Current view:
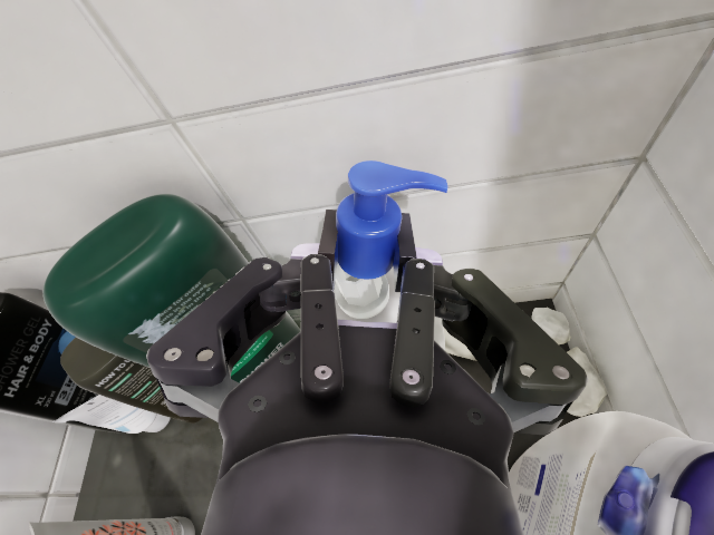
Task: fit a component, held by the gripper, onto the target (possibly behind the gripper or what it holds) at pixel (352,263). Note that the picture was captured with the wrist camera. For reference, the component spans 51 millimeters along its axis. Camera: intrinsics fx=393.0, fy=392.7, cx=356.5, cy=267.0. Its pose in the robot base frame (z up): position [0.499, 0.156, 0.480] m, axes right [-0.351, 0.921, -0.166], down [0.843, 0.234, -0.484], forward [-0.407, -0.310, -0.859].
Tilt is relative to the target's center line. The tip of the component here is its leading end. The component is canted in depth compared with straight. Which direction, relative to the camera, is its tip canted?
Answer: Toward the camera
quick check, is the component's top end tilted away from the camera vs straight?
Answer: yes
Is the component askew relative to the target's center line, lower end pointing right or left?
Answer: left
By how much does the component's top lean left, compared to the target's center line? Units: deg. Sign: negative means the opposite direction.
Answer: -13
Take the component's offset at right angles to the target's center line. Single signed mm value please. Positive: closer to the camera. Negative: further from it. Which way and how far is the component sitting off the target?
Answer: 2.3
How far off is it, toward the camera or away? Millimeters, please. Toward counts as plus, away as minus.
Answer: +2.3 mm
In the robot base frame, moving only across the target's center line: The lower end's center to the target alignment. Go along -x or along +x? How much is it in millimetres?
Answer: +x, 2.7 mm
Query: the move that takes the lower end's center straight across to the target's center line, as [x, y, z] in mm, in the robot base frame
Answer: [2.7, -7.6, 0.0]
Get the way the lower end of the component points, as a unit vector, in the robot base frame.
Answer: [0.21, -0.13, -0.97]
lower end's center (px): x=365, y=255
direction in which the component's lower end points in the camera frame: [-0.03, 0.62, 0.79]
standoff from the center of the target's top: 7.2 mm
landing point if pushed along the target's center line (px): x=367, y=262
